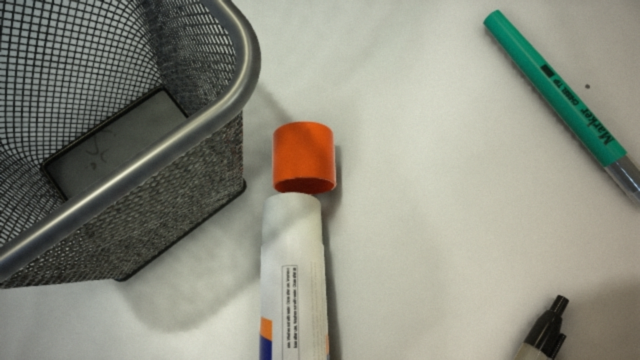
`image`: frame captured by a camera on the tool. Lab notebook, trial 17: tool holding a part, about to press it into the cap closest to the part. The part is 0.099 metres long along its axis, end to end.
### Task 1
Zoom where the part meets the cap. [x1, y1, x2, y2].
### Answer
[210, 100, 470, 360]
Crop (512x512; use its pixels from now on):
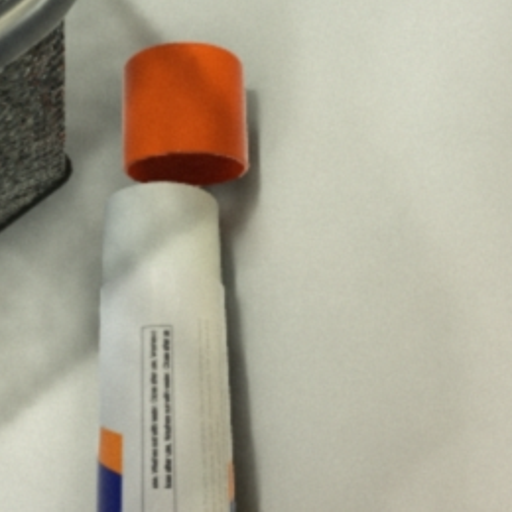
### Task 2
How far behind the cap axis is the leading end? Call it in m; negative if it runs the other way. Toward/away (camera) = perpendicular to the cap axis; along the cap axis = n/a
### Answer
0.0029
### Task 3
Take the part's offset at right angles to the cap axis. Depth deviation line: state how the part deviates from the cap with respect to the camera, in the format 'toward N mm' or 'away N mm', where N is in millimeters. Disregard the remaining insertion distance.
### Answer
away 2.9 mm
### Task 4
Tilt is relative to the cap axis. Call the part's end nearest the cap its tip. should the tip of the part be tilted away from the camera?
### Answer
no
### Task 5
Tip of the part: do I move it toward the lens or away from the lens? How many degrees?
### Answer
Toward the lens, 12°
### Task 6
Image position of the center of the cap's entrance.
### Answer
(185,170)
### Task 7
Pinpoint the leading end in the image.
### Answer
(161,208)
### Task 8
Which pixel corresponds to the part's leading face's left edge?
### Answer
(104,210)
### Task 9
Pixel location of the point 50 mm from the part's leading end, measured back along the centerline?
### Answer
(164,442)
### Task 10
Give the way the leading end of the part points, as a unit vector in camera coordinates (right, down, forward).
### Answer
[-0.04, -0.87, 0.49]
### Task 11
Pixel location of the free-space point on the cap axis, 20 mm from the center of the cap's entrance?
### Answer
(188,261)
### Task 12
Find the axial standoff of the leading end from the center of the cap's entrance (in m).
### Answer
0.0077 m
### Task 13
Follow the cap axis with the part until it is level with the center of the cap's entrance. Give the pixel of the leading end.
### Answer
(160,175)
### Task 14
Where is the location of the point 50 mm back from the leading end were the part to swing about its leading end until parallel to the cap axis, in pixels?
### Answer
(165,448)
